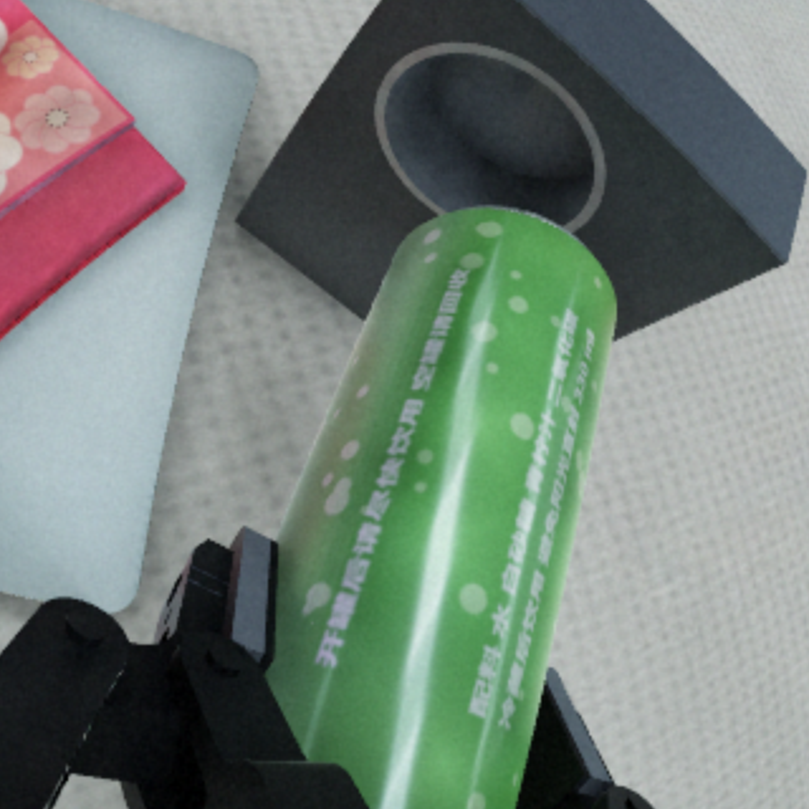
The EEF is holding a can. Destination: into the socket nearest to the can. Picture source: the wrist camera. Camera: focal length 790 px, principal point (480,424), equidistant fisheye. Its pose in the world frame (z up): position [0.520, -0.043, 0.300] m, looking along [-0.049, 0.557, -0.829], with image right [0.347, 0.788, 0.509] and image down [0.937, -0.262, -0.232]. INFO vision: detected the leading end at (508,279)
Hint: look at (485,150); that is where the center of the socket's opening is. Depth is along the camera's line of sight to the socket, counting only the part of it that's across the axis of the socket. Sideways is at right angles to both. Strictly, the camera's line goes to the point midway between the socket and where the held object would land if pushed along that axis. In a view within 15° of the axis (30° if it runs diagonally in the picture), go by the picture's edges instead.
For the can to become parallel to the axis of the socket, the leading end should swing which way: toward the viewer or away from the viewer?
toward

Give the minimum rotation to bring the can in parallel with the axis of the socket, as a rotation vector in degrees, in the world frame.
[6, 5, -7]

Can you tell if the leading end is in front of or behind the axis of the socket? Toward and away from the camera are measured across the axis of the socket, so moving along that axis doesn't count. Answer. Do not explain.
behind

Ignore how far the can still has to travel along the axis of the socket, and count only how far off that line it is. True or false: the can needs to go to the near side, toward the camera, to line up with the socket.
True

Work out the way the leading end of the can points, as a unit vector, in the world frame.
[-0.70, 0.70, -0.14]

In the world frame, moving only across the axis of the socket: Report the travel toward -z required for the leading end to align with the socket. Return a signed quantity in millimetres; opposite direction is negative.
-1.8
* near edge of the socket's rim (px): (528,73)
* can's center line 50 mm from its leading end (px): (457,445)
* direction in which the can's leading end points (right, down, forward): [0.23, -0.81, 0.54]
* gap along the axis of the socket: 27.7 mm
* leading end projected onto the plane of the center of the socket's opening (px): (547,209)
